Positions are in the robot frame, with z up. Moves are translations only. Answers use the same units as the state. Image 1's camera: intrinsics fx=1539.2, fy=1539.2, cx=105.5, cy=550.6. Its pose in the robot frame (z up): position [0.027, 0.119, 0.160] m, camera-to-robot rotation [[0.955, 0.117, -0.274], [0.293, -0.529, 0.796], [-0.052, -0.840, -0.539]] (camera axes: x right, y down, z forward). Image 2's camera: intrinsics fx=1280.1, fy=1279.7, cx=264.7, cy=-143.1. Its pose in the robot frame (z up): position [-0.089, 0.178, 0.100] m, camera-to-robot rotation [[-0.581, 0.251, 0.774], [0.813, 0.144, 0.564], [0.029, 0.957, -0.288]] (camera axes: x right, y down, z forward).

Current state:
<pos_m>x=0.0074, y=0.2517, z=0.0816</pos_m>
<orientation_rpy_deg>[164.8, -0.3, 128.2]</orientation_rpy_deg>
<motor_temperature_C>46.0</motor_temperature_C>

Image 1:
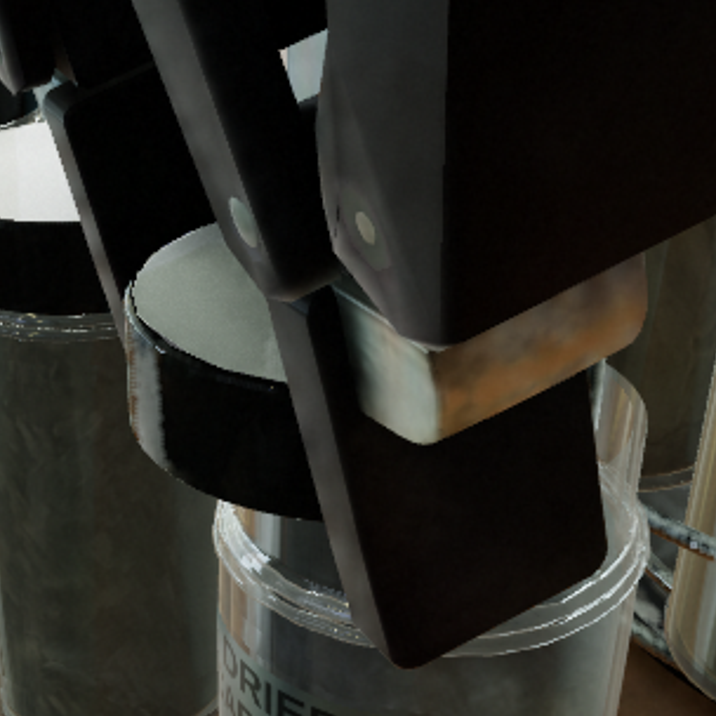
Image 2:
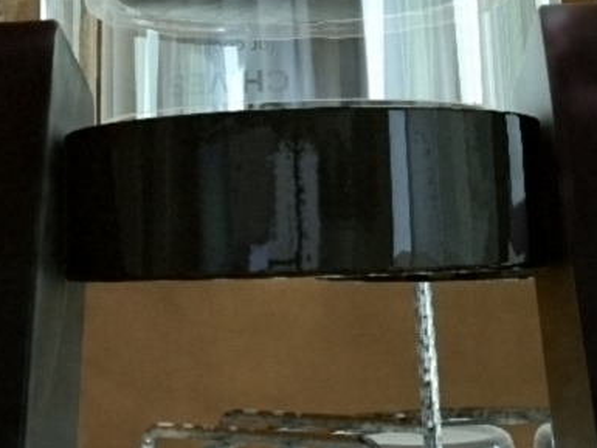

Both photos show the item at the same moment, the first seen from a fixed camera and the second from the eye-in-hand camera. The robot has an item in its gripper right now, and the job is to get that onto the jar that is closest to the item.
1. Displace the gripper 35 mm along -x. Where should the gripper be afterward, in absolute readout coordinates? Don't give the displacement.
x=-0.0276, y=0.2517, z=0.0816
